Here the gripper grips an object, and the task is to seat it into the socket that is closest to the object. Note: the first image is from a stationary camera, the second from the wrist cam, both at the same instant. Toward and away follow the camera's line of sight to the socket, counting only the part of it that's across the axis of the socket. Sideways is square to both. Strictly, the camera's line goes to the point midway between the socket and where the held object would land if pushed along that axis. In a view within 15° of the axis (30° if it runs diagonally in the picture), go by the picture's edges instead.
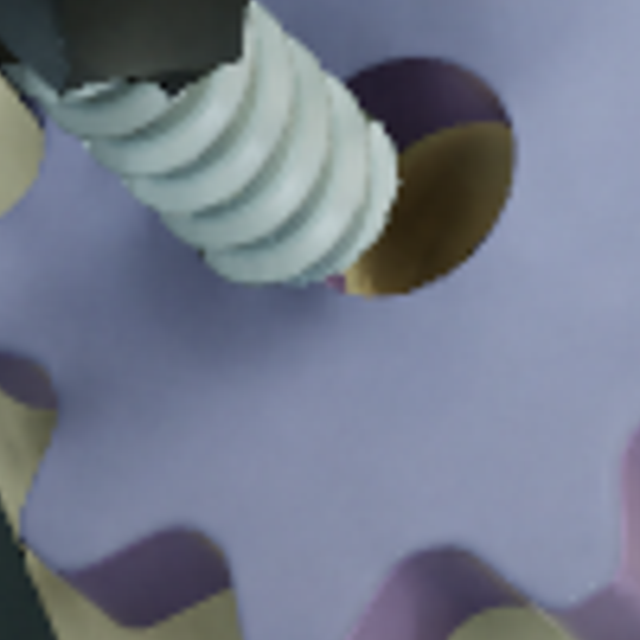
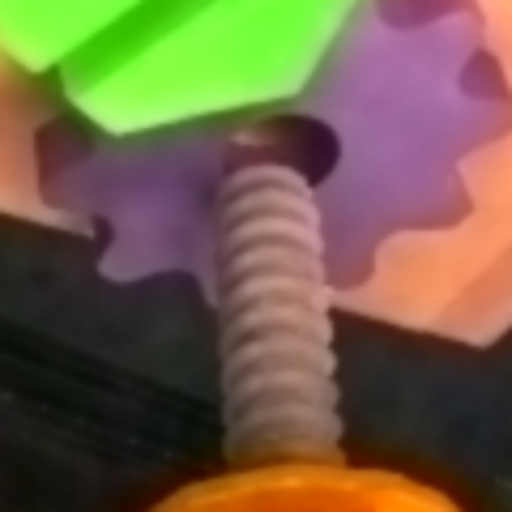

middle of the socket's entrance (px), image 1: (394, 176)
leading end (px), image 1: (307, 197)
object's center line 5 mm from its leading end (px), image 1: (260, 152)
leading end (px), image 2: (261, 194)
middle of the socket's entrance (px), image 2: (281, 158)
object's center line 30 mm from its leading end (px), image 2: (277, 413)
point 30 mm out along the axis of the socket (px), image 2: (335, 376)
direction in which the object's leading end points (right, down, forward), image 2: [-0.04, -0.73, 0.68]
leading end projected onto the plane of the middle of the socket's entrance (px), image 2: (258, 182)
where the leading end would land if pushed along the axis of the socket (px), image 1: (322, 211)

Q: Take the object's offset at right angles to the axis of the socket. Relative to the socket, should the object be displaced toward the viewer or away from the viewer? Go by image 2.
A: Toward the viewer

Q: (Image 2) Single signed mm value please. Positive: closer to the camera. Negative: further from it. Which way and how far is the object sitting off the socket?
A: -3

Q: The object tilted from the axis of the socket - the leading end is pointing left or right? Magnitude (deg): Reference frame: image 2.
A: right, 6°

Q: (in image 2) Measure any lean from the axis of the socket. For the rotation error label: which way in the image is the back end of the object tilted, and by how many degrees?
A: Left, 6°

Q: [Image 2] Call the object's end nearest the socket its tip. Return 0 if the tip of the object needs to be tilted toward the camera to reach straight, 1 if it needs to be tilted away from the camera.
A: 0

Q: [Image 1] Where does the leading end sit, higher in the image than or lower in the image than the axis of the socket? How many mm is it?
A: lower, 4 mm

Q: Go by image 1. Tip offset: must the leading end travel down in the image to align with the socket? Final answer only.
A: no
